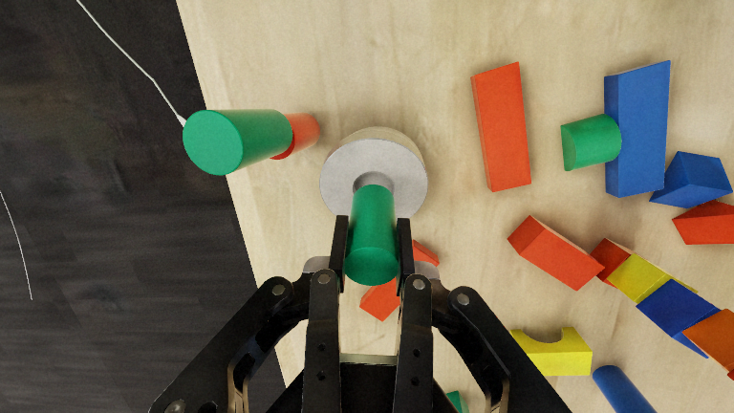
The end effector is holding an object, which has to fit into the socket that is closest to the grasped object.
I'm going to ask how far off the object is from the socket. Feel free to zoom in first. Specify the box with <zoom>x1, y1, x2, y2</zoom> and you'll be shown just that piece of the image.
<zoom>300, 130, 470, 300</zoom>
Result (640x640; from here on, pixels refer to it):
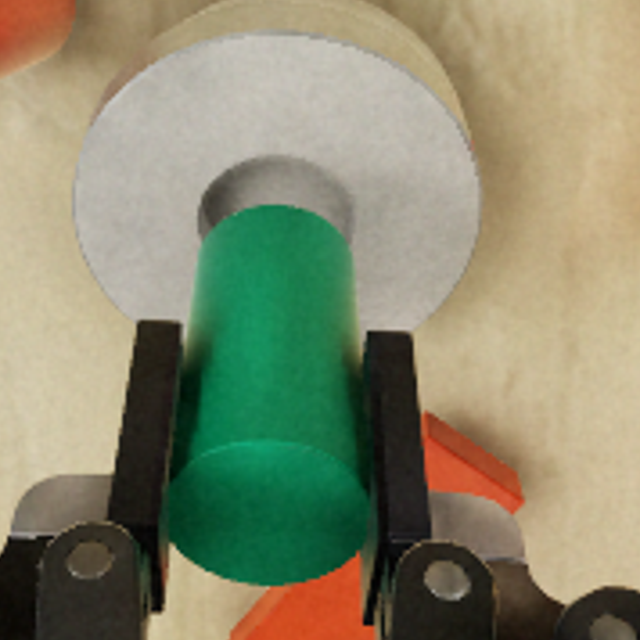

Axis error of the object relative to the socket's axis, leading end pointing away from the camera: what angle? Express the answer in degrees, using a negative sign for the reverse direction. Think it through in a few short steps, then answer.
If it were straight, the object would be seen about 37° from end-on
It's seen about 35° from end-on
Its back end leans 37 - 35 = 2° toward the camera, so its leading end points away from the camera
Final answer: 2

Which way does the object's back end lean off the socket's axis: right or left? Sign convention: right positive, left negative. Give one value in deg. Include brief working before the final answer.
Leading end at [275, 271]
50 mm back along its center line: [268, 468]
If it were straight, that would be at [271, 477]
The difference has a component of 2.8 px left
At about 6.88 px/mm, that's 2.8 / 6.88 = 0.4 mm
Its back end leans asin(0.4 / 50) = 0° that way
Final answer: 0

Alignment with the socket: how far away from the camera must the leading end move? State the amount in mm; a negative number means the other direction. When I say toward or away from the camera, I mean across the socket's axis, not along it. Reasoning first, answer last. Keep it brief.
Leading end at [275, 271], socket at [276, 224]
Gap along the axis ≈ 21.2 mm
Pushed straight in, it lands at [276, 207]
Its miss has a component of 16.6 px toward the camera
Scale that way ≈ 4.12 px/mm
Offset = 16.6 / 4.12 = 4.0 mm
Final answer: 4.0

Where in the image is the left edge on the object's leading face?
[195, 269]

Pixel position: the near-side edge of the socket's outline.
[277, 155]

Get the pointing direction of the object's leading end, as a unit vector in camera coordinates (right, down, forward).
[0.04, -0.58, 0.81]

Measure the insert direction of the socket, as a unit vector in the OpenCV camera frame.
[0.03, -0.61, 0.79]

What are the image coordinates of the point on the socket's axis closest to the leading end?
[274, 288]

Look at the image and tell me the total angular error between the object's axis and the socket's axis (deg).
2
